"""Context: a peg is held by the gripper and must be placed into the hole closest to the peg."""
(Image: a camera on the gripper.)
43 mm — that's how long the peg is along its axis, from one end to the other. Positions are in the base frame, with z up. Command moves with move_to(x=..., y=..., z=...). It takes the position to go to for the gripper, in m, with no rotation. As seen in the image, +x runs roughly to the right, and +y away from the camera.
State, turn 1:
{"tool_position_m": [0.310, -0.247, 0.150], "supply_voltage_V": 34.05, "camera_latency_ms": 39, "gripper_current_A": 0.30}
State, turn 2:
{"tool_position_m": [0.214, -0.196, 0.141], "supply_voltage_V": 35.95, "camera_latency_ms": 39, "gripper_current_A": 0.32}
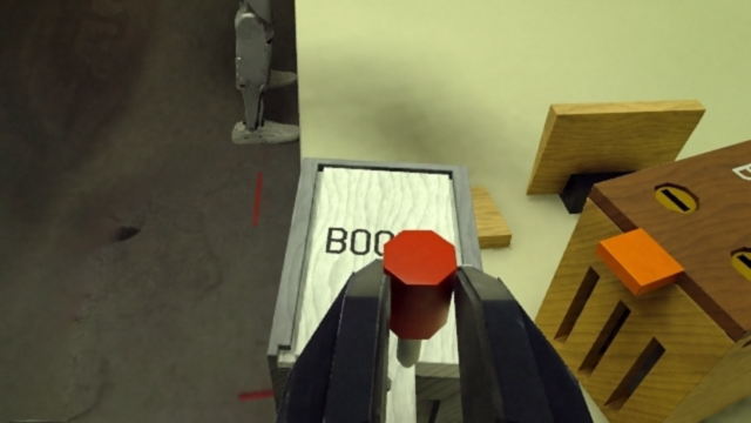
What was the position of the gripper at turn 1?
[0.310, -0.247, 0.150]
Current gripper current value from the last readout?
0.32 A
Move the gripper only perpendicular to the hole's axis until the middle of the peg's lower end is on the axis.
move_to(x=0.209, y=-0.185, z=0.141)
